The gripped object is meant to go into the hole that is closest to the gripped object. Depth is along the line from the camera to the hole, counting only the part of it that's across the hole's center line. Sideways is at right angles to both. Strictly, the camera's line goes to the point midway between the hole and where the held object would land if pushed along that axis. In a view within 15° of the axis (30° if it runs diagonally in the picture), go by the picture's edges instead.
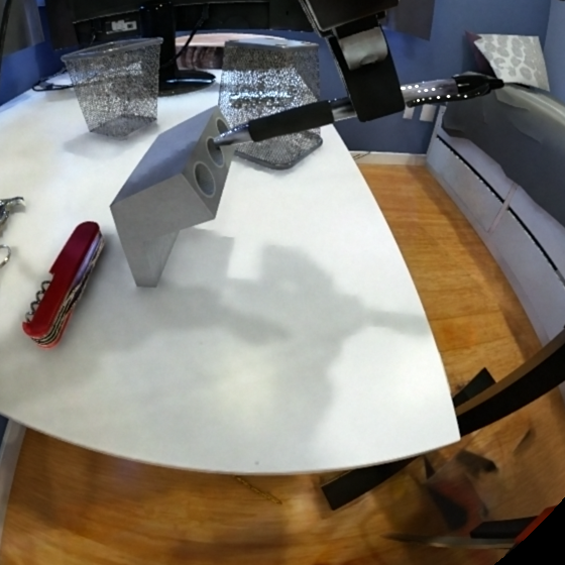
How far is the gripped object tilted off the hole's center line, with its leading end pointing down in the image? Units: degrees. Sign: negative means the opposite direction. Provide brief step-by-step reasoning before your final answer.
Leading end at (215, 142)
50 mm back along its center line: (316, 115)
If it were straight, that would be at (311, 103)
The difference has a component of 12.8 px down in the image
At about 2.24 px/mm, that's 12.8 / 2.24 = 5.7 mm
Its tail end leans asin(5.7 / 50) = 7° that way, so its leading end points up in the image
Answer: -7
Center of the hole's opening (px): (215, 151)
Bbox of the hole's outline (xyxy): [207, 138, 223, 165]
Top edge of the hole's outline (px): (209, 138)

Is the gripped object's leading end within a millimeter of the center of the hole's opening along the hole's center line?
Yes
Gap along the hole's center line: 0.8 mm
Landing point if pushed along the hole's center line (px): (214, 143)
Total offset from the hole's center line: 5.0 mm
